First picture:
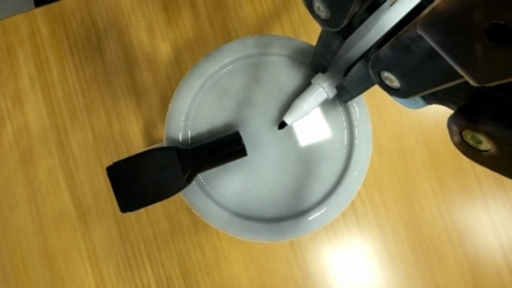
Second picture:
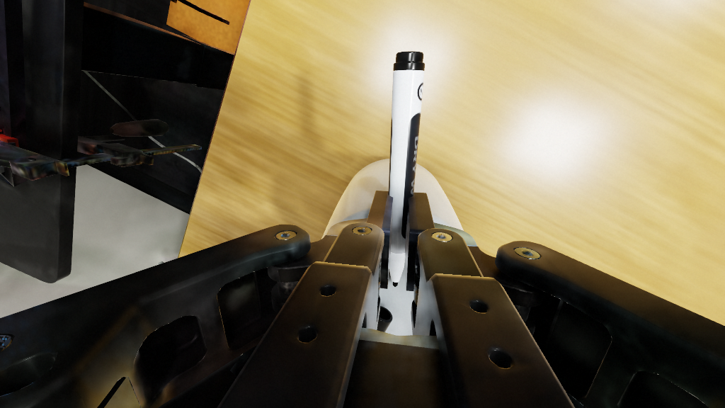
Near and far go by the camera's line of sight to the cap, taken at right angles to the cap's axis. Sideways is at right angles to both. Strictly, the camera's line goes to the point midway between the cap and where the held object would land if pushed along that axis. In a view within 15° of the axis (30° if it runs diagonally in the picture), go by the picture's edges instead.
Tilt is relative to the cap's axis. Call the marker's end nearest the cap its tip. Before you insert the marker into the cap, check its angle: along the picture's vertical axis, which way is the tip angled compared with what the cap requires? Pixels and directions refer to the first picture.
Down
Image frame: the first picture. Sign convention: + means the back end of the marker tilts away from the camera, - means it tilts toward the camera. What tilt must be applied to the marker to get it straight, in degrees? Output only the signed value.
+3
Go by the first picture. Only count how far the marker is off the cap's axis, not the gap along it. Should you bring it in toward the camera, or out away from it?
In toward the camera
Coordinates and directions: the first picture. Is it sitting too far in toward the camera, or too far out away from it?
Too far out away from it
